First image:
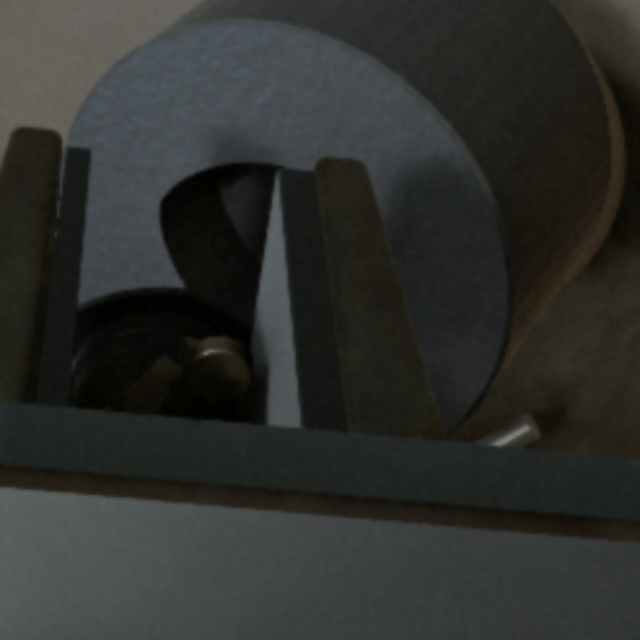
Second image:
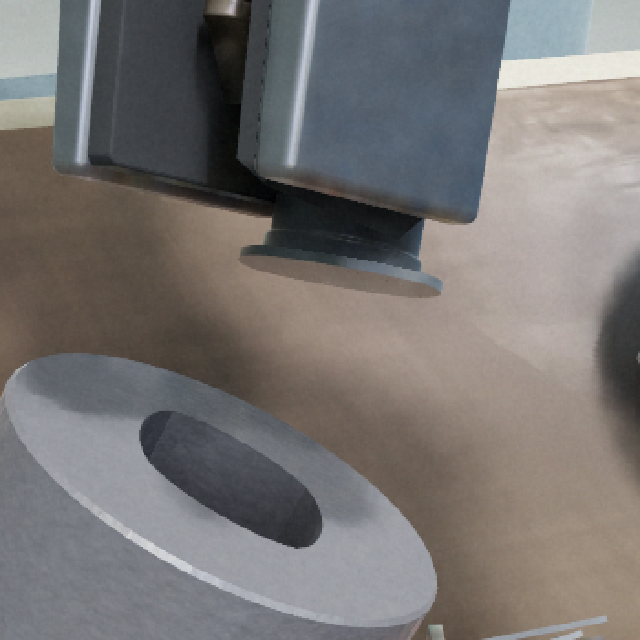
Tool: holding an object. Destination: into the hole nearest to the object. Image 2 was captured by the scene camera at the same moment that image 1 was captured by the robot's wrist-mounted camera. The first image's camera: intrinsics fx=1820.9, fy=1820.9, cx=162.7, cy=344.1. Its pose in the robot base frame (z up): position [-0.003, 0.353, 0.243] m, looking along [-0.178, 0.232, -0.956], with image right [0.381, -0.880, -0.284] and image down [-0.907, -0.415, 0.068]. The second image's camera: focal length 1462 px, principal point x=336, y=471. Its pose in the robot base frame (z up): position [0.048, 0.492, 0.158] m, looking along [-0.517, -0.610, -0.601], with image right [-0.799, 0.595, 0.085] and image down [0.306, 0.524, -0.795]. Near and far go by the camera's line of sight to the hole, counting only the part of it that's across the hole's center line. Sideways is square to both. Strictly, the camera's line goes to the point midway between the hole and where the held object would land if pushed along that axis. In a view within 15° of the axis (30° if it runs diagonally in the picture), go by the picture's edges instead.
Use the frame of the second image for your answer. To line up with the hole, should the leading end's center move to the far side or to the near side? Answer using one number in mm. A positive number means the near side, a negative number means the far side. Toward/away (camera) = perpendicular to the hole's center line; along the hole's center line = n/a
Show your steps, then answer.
The second image: leading end at x=337, y=277, hole at x=231, y=476
The first image: leading end at x=160, y=377, hole at x=270, y=261
Let g be the gap along the axis, d the offset away from the second image's camera, and s the offset to the right in the second image
s ≈ 0.0 mm
In the second image it looks 23.1 mm out along the axis: 0.93 g + 0.36 d = 23.1
In the first image it looks 0.3 mm across the axis (right is positive): 0.91 d - 0.41 s = 0.3
Solving: g = 24.7 mm, d = 0.3 mm
Answer: 0.3
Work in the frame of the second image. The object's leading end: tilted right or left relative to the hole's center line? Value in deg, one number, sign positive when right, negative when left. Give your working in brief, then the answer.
Leading end at x=337, y=277
10 mm back along its center line: x=356, y=180
If it were straight, that would be at x=384, y=190
The difference has a component of 29.7 px left
At about 9.9 px/mm, that's 29.7 / 9.9 = 3.0 mm
Its rear end leans asin(3.0 / 10) = 17° that way, so its leading end points right
Answer: 17
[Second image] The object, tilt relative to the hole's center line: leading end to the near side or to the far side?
near side
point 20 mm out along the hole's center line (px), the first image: x=181, y=351
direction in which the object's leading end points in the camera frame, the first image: [0.06, -0.61, 0.79]
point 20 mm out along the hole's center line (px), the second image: x=317, y=316
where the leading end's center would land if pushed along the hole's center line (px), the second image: x=232, y=475
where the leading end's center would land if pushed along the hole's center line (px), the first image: x=271, y=264
